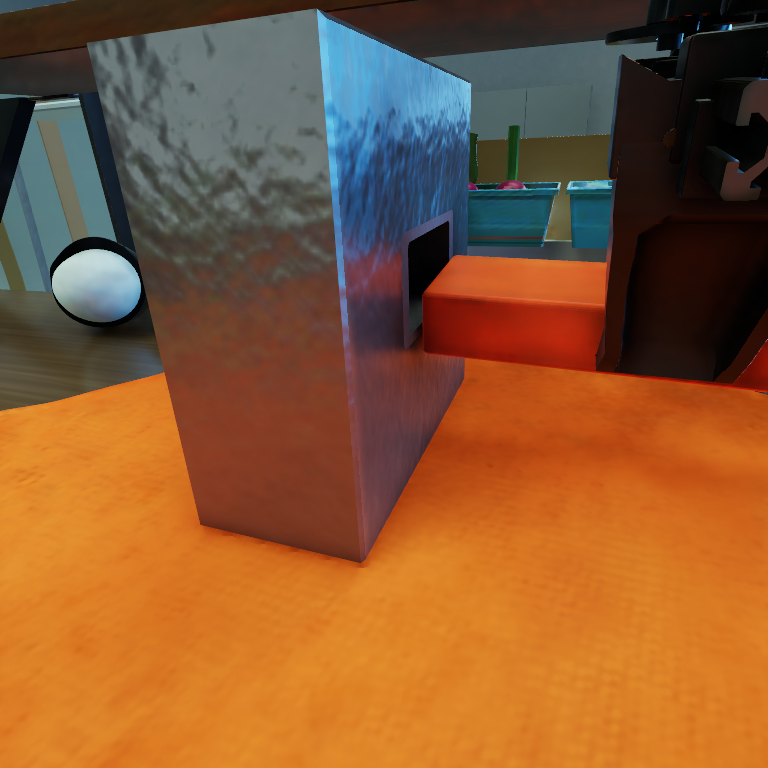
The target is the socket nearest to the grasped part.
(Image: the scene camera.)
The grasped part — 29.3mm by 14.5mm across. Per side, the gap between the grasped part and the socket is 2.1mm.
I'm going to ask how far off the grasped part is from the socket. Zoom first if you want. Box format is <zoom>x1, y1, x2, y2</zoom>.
<zoom>360, 160, 700, 500</zoom>
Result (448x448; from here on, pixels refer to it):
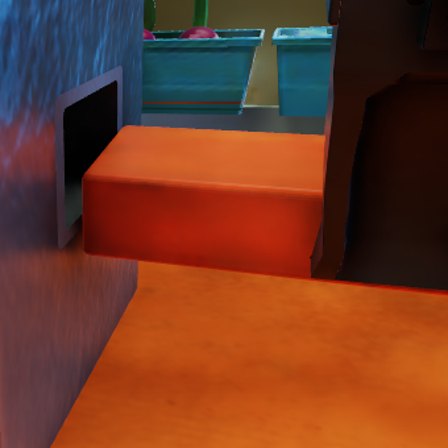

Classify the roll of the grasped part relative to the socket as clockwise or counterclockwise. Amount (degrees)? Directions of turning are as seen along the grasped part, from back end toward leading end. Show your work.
Across its leading end, its midline runs from (102, 222) to (103, 146)
Matched to the socket, that would run from (101, 224) to (104, 145)
So it's rolled about 5° counterclockwise
=> counterclockwise, 5°

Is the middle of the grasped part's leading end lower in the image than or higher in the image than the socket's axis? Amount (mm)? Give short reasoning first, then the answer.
Leading end at (102, 185), socket at (94, 148)
Gap along the axis ≈ 0.7 mm
Pushed straight in, it lands at (99, 185)
Its miss has a component of 37.0 px down in the image
Scale that way ≈ 5.77 px/mm
Offset = 37.0 / 5.77 = 6.4 mm
=> lower, 6.4 mm

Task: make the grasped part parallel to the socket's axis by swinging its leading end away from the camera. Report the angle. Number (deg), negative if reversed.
1

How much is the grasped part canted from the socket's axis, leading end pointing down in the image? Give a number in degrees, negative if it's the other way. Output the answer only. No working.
-1

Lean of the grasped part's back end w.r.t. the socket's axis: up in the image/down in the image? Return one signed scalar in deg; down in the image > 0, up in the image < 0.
1

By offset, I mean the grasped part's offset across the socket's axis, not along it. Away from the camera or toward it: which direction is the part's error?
Away from the camera.
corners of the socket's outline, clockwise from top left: (62, 109), (117, 79), (116, 177), (65, 231)
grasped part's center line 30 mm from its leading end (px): (278, 199)
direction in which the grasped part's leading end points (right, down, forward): [-0.94, -0.13, 0.32]
